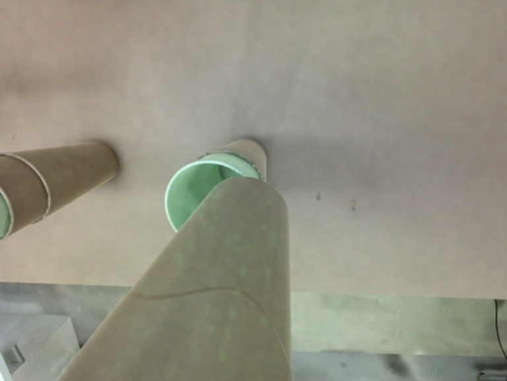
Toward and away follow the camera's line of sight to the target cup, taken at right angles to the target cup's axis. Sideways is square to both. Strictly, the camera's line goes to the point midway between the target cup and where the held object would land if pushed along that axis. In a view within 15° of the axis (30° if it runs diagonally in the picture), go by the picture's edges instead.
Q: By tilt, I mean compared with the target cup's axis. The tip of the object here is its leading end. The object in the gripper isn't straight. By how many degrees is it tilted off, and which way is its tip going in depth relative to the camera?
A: 11°, tip toward the camera
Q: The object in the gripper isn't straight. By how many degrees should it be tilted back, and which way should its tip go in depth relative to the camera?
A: 11°, tip away from the camera
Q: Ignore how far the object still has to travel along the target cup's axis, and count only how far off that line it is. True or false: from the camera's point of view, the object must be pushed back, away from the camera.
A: True
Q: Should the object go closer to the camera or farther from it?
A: Farther
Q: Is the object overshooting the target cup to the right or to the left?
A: right
